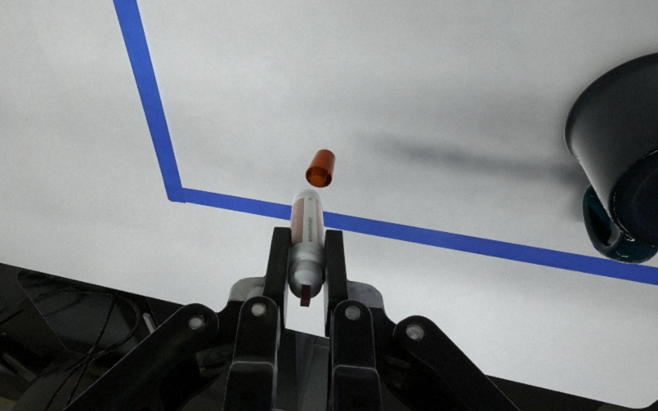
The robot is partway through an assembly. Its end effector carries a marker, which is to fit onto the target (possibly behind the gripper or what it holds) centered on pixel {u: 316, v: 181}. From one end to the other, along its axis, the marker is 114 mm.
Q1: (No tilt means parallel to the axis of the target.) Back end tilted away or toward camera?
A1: toward
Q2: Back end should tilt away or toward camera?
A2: away
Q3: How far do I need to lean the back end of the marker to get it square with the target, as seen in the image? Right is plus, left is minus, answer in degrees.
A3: -6°
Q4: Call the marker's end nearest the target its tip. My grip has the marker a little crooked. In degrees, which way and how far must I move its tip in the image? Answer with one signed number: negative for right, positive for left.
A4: -6°
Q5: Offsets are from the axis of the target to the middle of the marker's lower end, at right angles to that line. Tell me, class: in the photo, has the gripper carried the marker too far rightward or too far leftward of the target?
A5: It has carried it too far leftward.
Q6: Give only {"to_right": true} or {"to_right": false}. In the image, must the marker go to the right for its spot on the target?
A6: {"to_right": true}
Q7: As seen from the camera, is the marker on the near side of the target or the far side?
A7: near
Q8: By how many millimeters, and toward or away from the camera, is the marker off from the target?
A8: 3.3 mm toward the camera.
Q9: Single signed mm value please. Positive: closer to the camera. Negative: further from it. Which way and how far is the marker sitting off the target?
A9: 3.3
